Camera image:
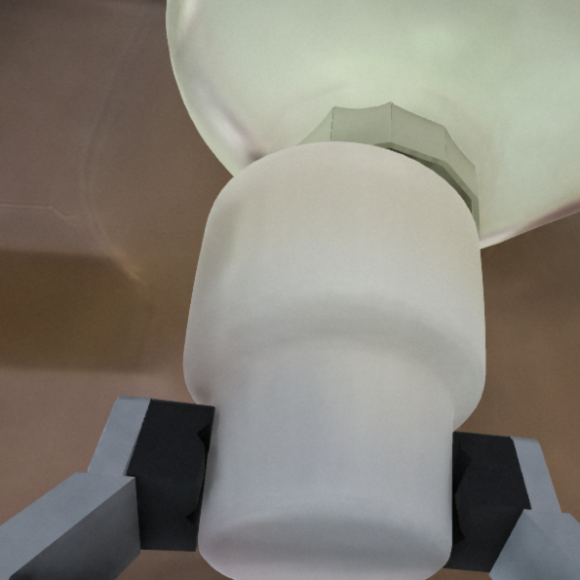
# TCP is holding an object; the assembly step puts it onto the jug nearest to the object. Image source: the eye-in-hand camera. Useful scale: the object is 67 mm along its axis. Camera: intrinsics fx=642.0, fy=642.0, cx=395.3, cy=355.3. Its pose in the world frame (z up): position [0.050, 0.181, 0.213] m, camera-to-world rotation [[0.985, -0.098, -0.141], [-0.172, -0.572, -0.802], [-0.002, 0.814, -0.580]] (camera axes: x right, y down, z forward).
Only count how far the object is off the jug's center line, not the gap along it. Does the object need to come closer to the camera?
No.
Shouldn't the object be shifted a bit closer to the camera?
No
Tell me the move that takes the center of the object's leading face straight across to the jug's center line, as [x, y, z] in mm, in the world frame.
[4.6, -12.0, 0.0]
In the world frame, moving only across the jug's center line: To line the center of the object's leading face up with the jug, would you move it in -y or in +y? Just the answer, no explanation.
-y
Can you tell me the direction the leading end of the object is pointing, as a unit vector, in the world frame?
[-0.01, -0.02, -1.00]
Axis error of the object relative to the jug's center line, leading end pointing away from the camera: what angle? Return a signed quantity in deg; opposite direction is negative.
1
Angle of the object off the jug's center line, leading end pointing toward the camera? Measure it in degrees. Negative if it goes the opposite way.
-1
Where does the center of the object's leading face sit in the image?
[344, 252]
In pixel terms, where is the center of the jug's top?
[377, 230]
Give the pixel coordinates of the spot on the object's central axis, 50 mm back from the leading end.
[331, 461]
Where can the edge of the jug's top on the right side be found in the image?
[481, 236]
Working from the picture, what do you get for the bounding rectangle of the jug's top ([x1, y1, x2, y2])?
[272, 141, 481, 298]
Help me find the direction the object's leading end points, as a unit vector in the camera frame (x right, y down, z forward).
[0.00, -0.80, 0.59]
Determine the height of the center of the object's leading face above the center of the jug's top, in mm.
18.5 mm
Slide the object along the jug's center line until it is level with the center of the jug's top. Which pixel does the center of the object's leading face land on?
[348, 195]
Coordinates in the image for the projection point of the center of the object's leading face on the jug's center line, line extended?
[376, 286]
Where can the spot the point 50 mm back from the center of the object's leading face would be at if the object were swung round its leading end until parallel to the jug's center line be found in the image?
[330, 463]
